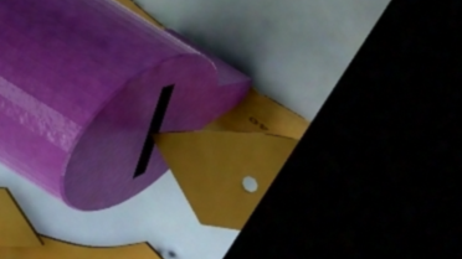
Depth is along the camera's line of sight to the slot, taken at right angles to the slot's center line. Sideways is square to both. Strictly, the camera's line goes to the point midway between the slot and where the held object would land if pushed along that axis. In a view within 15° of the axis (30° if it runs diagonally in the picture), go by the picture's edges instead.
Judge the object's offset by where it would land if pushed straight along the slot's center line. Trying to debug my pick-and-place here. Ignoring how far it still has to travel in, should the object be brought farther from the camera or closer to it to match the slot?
Farther

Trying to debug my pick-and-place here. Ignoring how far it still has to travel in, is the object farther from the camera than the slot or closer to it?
Closer

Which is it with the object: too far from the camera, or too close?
Too close to the camera, 3.9 mm.

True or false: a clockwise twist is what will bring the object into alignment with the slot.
False

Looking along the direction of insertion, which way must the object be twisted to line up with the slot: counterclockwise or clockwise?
counterclockwise

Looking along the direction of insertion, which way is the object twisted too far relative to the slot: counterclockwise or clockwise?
clockwise
